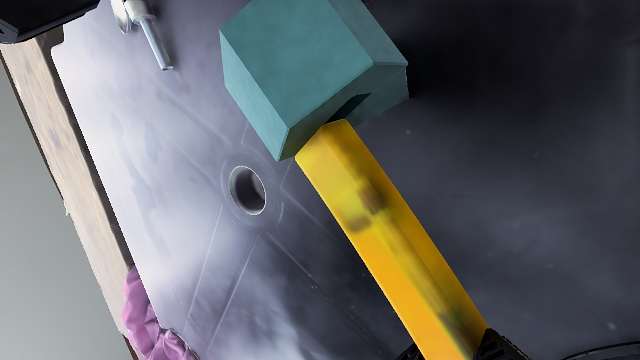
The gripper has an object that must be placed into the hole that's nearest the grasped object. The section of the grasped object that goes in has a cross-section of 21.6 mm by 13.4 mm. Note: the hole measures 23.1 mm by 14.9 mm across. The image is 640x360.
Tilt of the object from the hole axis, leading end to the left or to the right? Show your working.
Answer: Leading end at (316, 136)
50 mm back along its center line: (395, 258)
If it were straight, that would be at (400, 255)
The difference has a component of 5.4 px to the left
At about 2.95 px/mm, that's 5.4 / 2.95 = 1.8 mm
Its back end leans asin(1.8 / 50) = 2° that way, so its leading end points to the right
Answer: right
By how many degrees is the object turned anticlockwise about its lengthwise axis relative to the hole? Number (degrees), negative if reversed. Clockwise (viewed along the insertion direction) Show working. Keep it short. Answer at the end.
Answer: Across its leading end, its midline runs from (301, 150) to (333, 119)
Matched to the hole, that would run from (300, 151) to (335, 119)
So it's rolled about 5° anticlockwise
Answer: 5
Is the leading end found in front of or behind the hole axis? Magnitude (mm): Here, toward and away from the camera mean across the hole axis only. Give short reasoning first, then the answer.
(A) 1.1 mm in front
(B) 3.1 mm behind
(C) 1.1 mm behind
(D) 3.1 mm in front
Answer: Leading end at (316, 136), hole at (340, 115)
Gap along the axis ≈ 1.7 mm
Pushed straight in, it lands at (314, 132)
Its miss has a component of 2.0 px toward the viewer
Scale that way ≈ 0.65 px/mm
Offset = 2.0 / 0.65 = 3.1 mm
Answer: D
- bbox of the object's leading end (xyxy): [290, 116, 344, 155]
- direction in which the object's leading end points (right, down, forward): [-0.54, -0.84, 0.09]
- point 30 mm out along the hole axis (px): (389, 183)
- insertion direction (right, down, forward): [-0.57, -0.82, 0.09]
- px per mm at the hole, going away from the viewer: 0.7
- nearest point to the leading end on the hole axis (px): (343, 119)
